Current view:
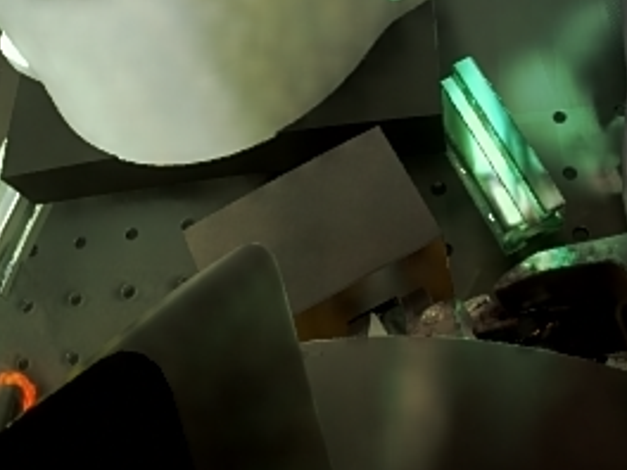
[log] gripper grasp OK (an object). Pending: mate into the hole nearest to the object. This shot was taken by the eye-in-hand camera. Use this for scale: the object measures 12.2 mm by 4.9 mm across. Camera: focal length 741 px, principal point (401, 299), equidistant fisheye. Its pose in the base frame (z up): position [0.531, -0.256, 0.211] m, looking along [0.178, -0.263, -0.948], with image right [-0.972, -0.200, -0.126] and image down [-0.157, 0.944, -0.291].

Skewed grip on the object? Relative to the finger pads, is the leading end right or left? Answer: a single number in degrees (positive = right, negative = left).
-1

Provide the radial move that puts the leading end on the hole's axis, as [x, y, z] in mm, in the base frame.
[4.0, 3.2, -3.1]

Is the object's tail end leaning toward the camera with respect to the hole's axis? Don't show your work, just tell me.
no

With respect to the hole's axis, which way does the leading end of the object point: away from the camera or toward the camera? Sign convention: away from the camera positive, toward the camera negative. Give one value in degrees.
-5

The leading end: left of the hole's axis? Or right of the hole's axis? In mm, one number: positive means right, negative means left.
5.1

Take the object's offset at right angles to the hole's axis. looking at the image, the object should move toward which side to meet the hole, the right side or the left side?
the left side

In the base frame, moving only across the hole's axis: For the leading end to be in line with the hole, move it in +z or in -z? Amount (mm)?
-z, 3.1 mm

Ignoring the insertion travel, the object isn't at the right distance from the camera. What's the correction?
Move it farther from the camera.

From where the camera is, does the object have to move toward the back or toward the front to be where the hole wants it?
back

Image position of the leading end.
(393, 308)

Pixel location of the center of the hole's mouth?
(372, 312)

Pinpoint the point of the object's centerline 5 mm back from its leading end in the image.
(402, 325)

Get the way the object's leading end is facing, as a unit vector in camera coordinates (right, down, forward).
[-0.46, -0.85, 0.24]

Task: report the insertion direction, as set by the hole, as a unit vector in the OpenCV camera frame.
[-0.45, -0.83, 0.32]

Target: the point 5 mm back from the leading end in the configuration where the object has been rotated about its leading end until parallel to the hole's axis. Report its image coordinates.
(401, 324)

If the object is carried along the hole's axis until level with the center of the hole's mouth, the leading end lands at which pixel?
(388, 300)
